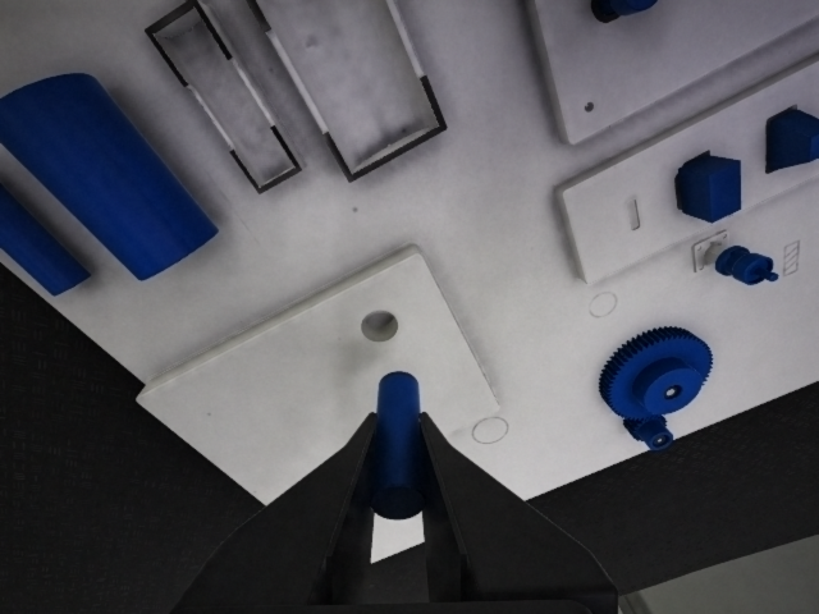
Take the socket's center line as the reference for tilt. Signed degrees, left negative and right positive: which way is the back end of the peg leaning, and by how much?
-5°

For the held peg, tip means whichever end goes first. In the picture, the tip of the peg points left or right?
right

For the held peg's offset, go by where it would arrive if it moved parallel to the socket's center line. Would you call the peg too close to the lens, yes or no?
No

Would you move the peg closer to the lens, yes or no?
Yes

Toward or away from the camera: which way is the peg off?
Away from the camera

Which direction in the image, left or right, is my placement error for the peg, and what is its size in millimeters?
Right, 5 mm

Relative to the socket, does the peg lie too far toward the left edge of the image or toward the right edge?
It lies too far toward the right edge.
